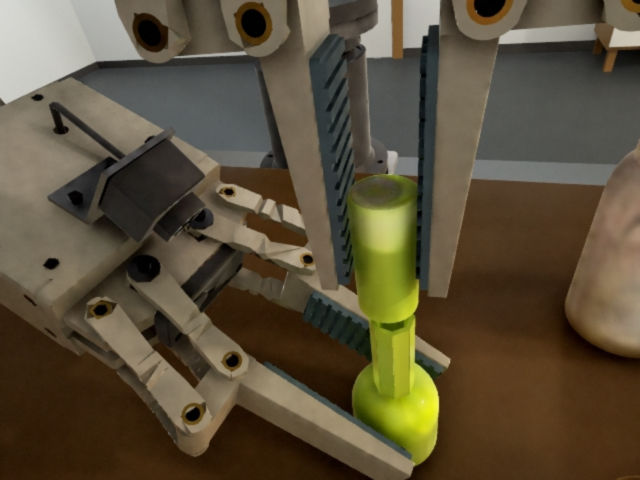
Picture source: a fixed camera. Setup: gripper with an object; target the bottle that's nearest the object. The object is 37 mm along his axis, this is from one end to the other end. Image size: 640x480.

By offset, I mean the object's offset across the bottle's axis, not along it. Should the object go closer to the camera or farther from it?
Closer
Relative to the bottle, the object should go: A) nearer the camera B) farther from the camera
A
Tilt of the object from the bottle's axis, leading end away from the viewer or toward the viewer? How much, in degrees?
Toward, 1°
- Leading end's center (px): [387, 302]
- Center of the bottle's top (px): [391, 316]
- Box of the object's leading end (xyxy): [358, 281, 418, 324]
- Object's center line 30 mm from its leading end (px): [384, 215]
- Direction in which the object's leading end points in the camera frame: [0.13, 0.78, 0.61]
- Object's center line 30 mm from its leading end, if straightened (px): [385, 216]
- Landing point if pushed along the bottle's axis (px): [388, 308]
